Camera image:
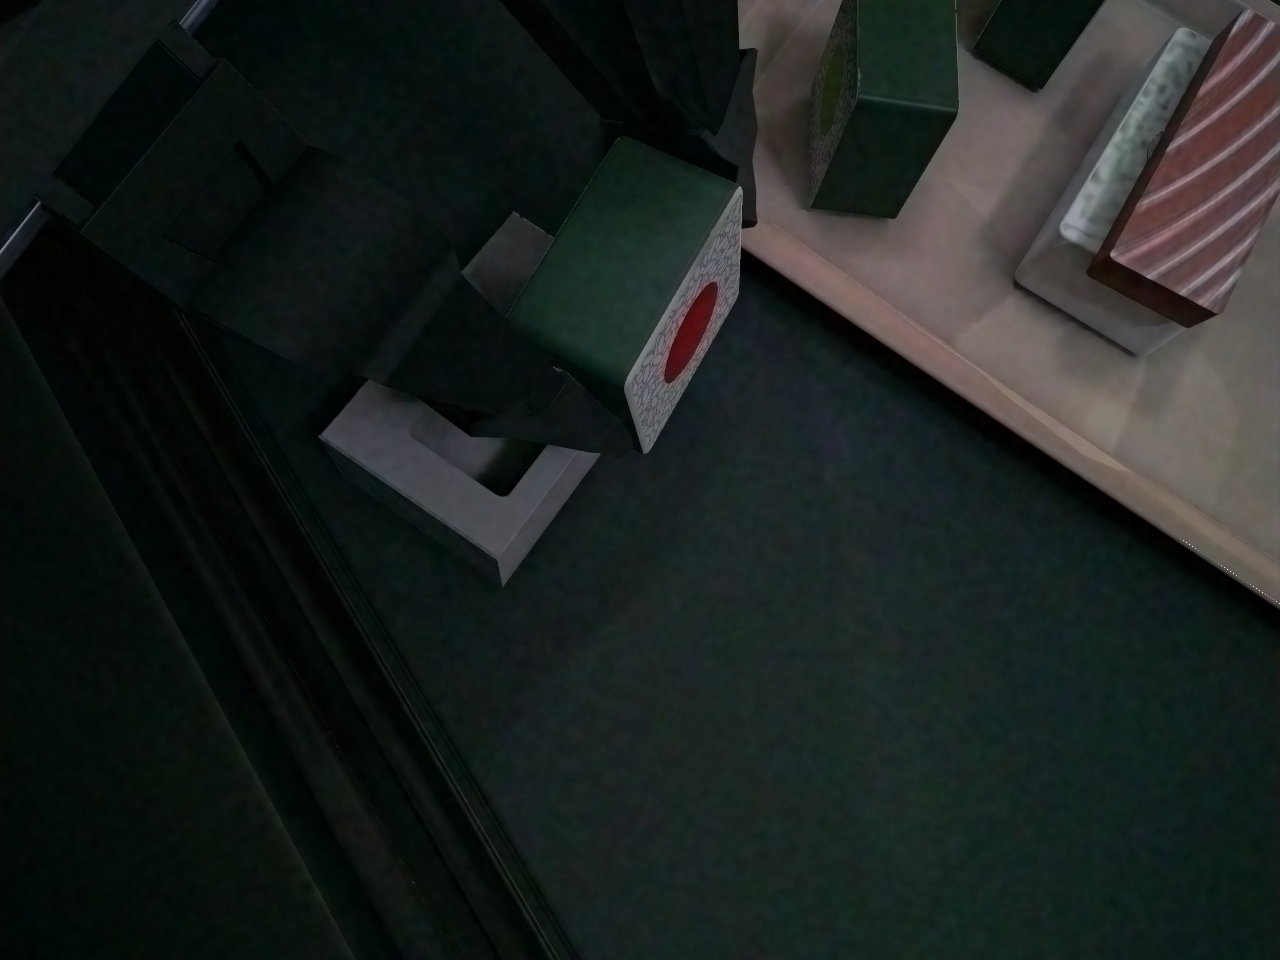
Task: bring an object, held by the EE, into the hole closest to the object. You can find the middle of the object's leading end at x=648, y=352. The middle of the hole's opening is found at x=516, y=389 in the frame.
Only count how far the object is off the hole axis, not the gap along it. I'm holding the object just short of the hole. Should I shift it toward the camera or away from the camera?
I should shift it toward the camera.

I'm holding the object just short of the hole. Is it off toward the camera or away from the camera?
It's off away from the camera.

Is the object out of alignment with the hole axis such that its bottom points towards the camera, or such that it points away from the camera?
Away

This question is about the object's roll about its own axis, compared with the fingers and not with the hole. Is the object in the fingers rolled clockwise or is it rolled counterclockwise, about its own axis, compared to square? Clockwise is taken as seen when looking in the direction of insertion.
Counterclockwise

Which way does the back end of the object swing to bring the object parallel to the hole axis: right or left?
Right

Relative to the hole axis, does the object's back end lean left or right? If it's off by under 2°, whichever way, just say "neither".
Left

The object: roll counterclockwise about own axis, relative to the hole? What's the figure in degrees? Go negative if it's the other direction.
4

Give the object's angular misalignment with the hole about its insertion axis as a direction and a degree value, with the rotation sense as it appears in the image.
anticlockwise 4 deg

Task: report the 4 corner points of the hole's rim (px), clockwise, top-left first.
x=527, y=286, x=621, y=347, x=504, y=500, x=405, y=433

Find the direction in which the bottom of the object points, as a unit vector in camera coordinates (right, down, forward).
[0.12, 0.26, 0.96]

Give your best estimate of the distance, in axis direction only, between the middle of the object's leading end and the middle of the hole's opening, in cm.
0.57

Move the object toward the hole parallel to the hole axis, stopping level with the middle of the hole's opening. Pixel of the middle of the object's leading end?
x=645, y=365
